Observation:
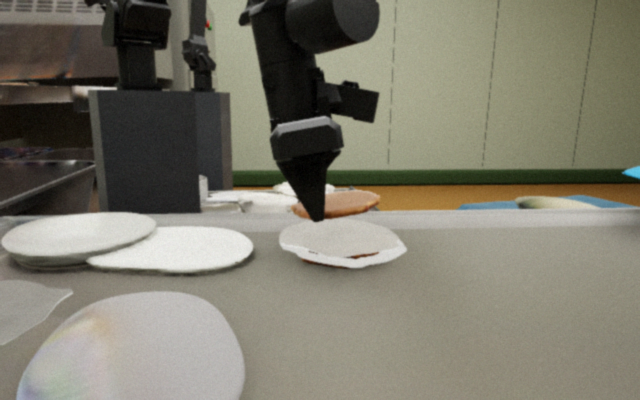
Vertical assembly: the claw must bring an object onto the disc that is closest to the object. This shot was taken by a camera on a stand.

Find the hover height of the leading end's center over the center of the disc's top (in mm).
29 mm

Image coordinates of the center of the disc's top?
(339, 234)

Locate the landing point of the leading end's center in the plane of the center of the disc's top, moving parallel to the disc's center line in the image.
(334, 232)

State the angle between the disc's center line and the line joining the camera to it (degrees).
72°

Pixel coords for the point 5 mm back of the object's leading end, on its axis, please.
(334, 202)

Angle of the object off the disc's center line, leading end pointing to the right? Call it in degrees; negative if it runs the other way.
10

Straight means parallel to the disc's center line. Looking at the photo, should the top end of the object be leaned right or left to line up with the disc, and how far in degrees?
Right, 10°

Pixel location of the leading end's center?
(335, 207)

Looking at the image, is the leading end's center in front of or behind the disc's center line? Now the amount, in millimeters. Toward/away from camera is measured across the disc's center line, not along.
Can't tell exactly from this view: probably between 3 mm behind and 18 mm behind. A closer look or another angle would help.

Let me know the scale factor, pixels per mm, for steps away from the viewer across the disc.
0.3
